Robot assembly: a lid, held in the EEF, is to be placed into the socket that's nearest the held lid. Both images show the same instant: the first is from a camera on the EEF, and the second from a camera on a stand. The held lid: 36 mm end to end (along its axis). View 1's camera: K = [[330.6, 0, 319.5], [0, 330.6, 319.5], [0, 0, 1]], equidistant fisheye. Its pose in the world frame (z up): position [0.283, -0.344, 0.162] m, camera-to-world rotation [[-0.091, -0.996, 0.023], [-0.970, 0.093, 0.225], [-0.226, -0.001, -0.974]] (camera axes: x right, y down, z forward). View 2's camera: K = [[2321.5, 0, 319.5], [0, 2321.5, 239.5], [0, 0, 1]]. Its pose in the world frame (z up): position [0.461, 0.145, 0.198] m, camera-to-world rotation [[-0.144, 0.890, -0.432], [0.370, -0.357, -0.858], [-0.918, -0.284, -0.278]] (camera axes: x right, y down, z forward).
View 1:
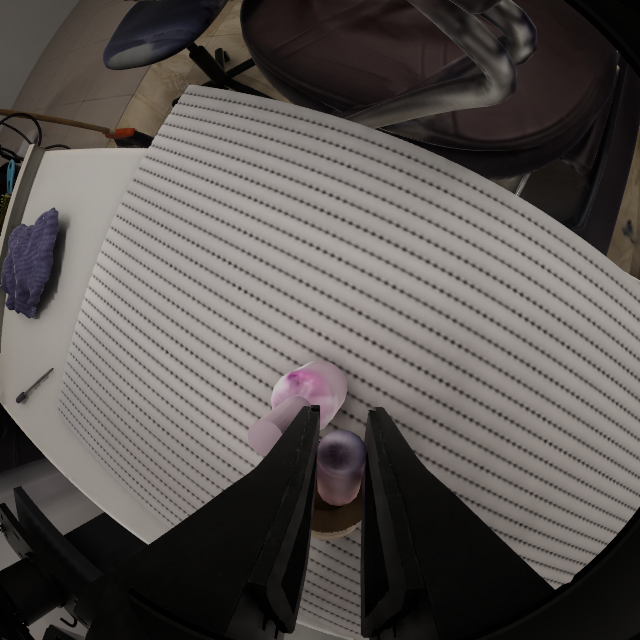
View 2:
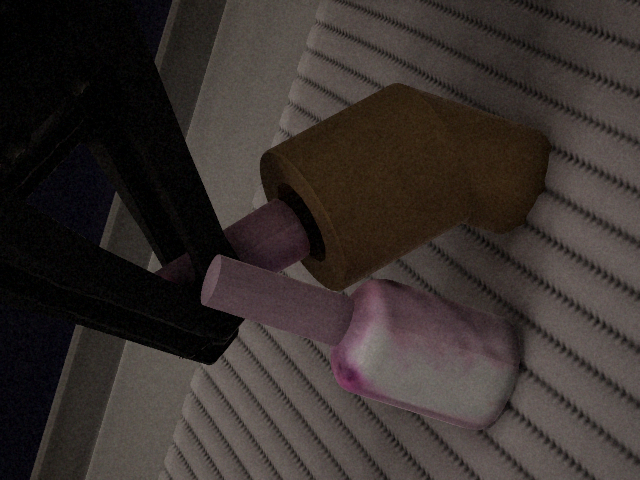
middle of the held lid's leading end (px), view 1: (338, 486)
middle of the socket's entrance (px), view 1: (327, 484)
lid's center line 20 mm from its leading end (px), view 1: (340, 469)
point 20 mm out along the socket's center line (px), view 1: (327, 469)
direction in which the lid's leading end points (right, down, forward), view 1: [0.02, 0.70, 0.71]
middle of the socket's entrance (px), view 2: (301, 222)
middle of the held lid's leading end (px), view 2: (293, 226)
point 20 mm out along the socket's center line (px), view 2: (228, 262)
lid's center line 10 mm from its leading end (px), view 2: (257, 247)
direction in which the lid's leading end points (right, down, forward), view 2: [0.82, -0.48, 0.32]
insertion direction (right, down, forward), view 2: [0.84, -0.46, 0.30]
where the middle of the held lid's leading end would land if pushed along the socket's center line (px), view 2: (296, 224)
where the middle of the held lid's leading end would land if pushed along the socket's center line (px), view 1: (338, 487)
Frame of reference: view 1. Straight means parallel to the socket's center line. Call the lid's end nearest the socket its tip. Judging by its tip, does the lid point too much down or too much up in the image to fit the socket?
down
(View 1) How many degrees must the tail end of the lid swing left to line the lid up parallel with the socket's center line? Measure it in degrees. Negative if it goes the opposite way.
-0.8
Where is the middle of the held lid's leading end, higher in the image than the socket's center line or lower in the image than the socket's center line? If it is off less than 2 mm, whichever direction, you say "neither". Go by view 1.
neither
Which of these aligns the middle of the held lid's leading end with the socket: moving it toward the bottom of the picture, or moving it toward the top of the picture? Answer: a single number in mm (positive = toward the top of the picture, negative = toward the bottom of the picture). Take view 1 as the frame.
1
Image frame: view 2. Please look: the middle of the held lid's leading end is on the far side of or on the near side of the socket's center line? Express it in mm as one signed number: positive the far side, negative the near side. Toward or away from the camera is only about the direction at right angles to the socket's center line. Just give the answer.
4
